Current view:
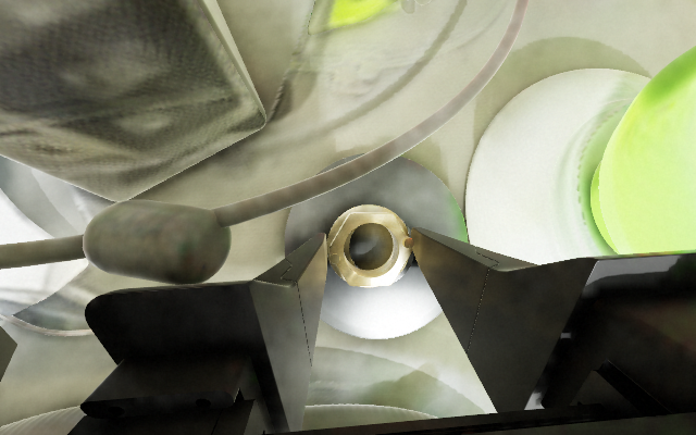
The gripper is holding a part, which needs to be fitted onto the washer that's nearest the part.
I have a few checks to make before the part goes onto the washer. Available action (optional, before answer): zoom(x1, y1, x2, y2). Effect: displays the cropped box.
zoom(280, 160, 470, 350)
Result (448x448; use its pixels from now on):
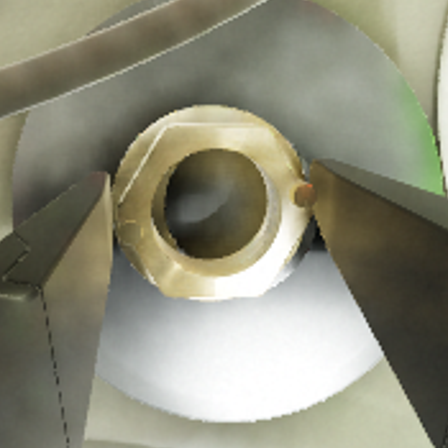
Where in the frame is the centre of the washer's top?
(230, 206)
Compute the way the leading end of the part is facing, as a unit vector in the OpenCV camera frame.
[-0.05, -0.09, 0.99]
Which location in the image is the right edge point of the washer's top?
(319, 205)
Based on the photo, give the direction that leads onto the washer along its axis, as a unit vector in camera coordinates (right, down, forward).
[-0.05, 0.08, 1.00]
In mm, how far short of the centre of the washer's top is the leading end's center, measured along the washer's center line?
Can't tell exactly when looking along the axis: roughly 0 to 8 mm. A look from the side would settle it.
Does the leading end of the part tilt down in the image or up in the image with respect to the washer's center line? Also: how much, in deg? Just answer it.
10° up
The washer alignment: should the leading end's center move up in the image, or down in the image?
Down
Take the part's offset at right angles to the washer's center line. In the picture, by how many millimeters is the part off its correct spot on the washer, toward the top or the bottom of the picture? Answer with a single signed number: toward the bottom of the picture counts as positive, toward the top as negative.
-1.3 mm
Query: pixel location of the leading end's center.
(208, 201)
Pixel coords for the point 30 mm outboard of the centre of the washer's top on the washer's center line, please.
(260, 215)
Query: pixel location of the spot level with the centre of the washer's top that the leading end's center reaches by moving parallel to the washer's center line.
(205, 200)
